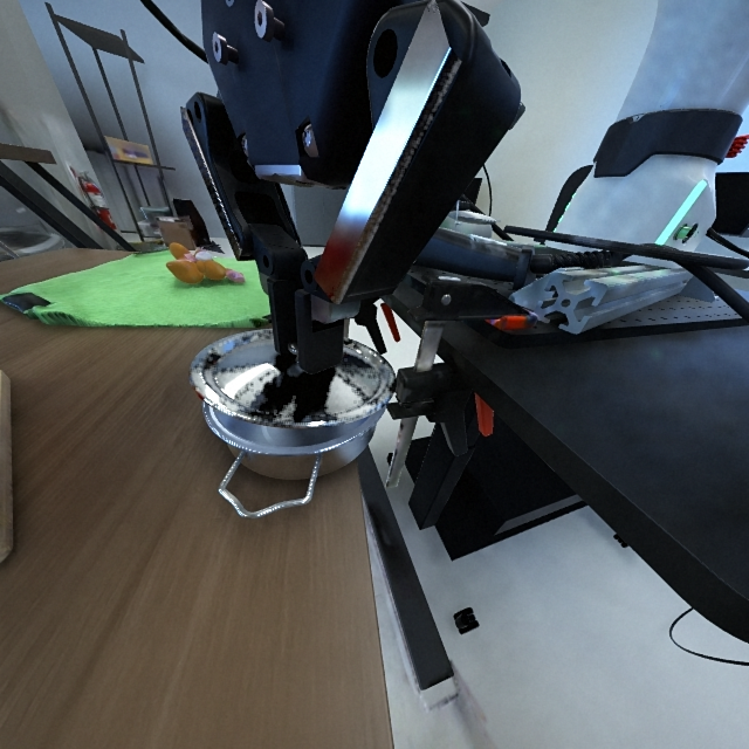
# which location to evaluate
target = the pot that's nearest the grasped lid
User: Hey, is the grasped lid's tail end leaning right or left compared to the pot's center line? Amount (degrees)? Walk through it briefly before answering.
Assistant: Lower end at [304, 368]
10 mm back along its center line: [305, 351]
If it were straight, that would be at [303, 351]
The difference has a component of 2.3 px right
At about 2.02 px/mm, that's 2.3 / 2.02 = 1.1 mm
Its tail end leans asin(1.1 / 10) = 6° that way, so its lower end points left
Answer: right, 6°
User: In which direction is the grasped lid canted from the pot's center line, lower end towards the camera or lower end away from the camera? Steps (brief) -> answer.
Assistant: Lower end at [304, 368]
10 mm back along its center line: [305, 351]
If it were straight, that would be at [303, 351]
The difference has a component of 0.9 px away from the camera
At about 0.99 px/mm, that's 0.9 / 0.99 = 0.9 mm
Its tail end leans asin(0.9 / 10) = 5° that way, so its lower end points towards the camera
Answer: towards
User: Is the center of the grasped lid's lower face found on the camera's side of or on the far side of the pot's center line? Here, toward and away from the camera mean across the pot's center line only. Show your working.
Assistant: Lower end at [304, 368], pot at [304, 381]
Gap along the axis ≈ 12.2 mm
Pushed straight on, it lands at [306, 386]
Its miss has a component of 4.3 px towards the camera
Scale that way ≈ 1.07 px/mm
Offset = 4.3 / 1.07 = 4.0 mm
Answer: camera's side
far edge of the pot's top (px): [301, 340]
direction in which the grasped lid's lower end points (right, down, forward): [-0.19, 0.86, 0.47]
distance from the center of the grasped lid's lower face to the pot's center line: 4.1 mm
